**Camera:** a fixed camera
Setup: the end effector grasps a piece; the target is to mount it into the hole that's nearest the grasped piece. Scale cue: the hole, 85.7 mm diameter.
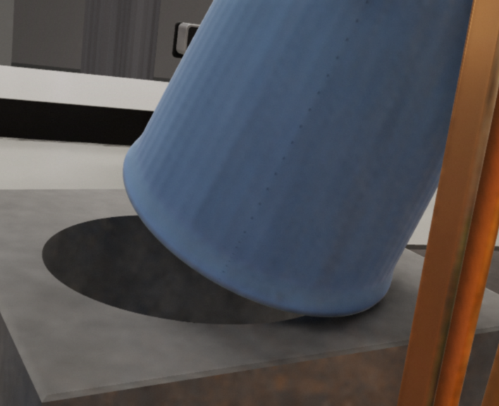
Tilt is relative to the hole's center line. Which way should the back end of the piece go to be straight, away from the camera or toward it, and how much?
Away from the camera, 16 degrees.
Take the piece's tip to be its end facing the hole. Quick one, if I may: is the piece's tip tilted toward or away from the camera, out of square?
Away
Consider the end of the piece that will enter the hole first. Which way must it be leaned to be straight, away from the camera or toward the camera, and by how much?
Toward the camera, 16°
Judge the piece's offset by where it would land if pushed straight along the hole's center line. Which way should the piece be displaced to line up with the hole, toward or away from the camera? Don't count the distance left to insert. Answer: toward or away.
toward
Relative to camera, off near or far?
Far
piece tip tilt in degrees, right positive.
-16
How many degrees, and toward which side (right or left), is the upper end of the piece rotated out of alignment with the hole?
16° to the right
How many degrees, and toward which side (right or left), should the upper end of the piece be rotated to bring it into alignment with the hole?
16° to the left
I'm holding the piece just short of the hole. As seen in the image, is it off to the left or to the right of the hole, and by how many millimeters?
To the right, 17.4 mm
